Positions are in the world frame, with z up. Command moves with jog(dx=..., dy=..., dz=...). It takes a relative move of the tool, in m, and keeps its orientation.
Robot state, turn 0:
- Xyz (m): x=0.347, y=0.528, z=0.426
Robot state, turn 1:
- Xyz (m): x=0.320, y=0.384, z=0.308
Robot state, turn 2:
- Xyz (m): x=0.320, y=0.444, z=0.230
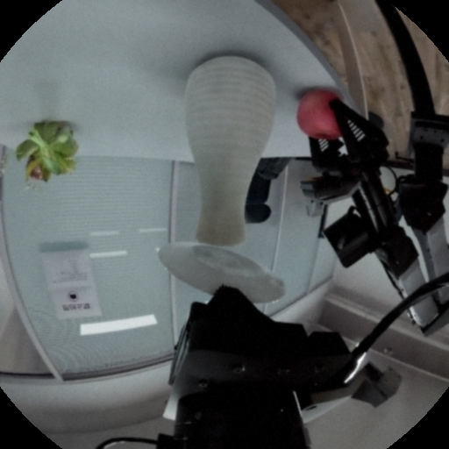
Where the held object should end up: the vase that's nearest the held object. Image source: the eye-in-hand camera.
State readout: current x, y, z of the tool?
x=0.320, y=0.444, z=0.230
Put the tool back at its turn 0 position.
jog(dx=0.027, dy=0.084, dz=0.196)
